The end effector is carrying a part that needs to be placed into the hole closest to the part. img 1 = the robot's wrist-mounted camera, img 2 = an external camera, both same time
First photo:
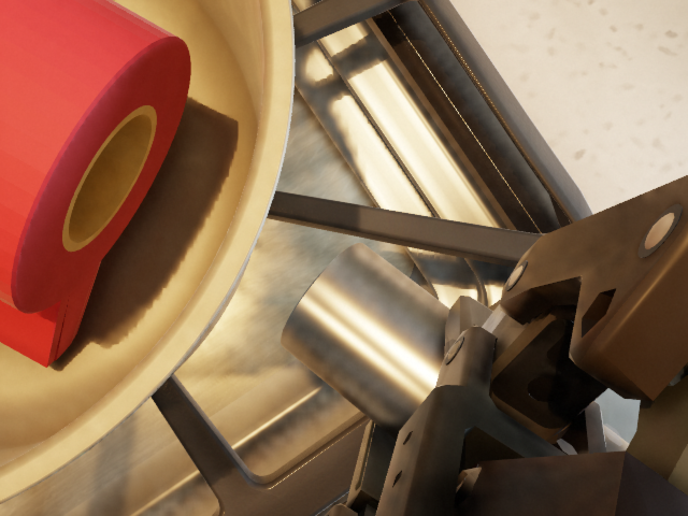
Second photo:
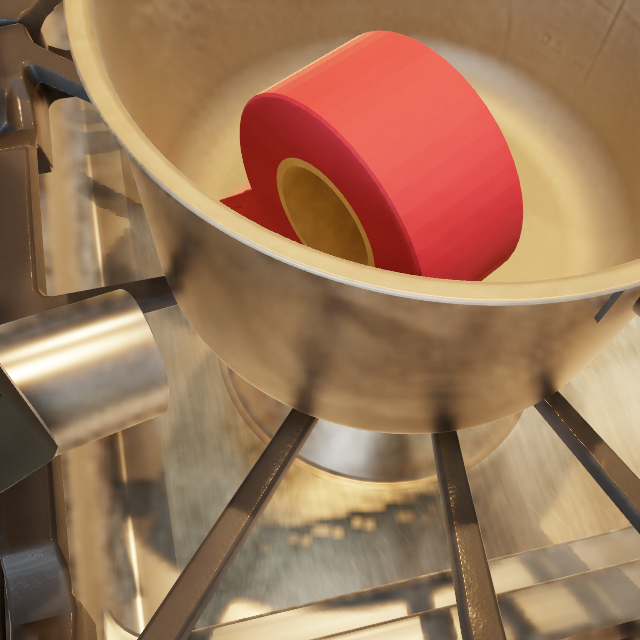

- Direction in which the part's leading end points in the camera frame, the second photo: [0.83, -0.31, 0.46]
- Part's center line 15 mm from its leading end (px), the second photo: [79, 373]
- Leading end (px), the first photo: [323, 294]
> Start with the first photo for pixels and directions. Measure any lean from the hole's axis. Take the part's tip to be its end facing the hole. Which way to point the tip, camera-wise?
Toward the camera.
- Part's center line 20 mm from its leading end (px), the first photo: [389, 346]
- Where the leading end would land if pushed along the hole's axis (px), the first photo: [113, 177]
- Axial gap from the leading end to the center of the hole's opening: 57.0 mm
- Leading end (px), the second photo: [141, 351]
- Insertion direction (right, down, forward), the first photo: [-0.87, -0.49, -0.01]
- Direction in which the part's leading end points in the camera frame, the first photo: [-0.77, -0.59, 0.24]
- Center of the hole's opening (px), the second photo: [323, 225]
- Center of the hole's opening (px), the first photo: [112, 179]
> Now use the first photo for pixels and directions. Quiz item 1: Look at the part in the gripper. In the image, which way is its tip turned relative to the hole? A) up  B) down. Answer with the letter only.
A
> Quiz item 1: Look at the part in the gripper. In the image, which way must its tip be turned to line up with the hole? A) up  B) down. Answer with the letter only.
B
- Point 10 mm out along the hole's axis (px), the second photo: [294, 245]
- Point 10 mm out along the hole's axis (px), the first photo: [149, 199]
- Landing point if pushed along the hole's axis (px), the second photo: [324, 227]
